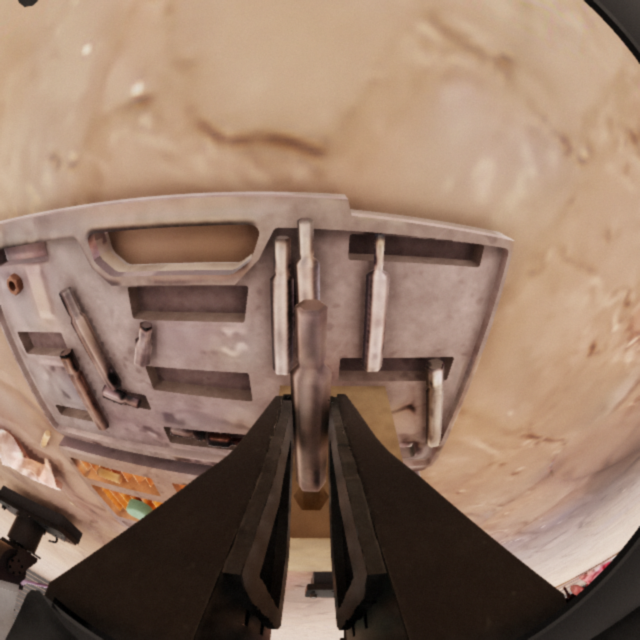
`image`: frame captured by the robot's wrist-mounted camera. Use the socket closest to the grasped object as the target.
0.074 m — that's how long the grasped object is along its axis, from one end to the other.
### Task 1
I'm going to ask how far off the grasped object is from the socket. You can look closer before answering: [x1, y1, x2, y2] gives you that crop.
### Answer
[220, 400, 380, 560]
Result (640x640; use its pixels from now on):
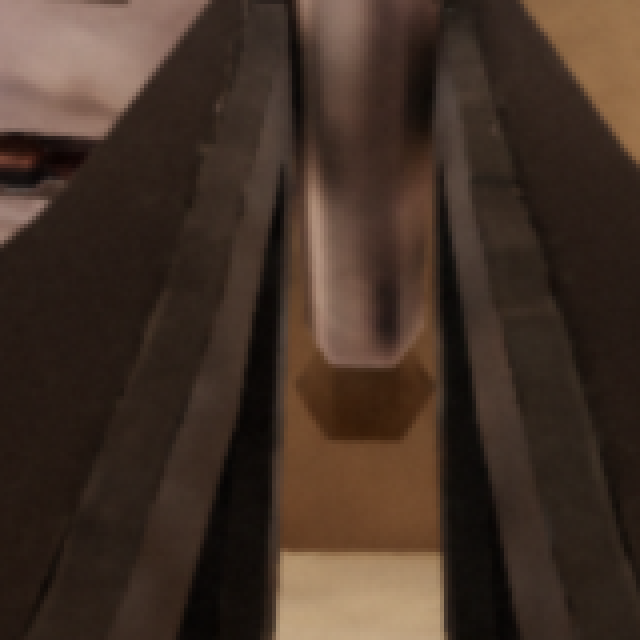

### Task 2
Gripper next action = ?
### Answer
Move the grasped object 3.4 mm away from the viewer. Then push it straight in.

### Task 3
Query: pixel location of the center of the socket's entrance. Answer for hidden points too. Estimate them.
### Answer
(365, 386)

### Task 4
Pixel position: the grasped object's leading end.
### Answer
(364, 327)

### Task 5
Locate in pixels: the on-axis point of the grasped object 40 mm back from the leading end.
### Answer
(363, 36)

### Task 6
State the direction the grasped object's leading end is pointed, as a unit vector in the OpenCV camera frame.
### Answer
[-0.02, 0.88, 0.48]

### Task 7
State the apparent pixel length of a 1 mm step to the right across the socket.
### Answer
9.4

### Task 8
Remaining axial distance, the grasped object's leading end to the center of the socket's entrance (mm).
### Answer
18.5 mm

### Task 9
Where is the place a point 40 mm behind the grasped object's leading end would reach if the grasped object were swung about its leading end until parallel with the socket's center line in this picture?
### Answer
(365, 47)

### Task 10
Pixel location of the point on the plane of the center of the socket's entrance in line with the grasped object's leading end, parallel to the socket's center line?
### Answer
(363, 413)

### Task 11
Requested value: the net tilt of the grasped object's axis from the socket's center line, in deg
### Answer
1.7°
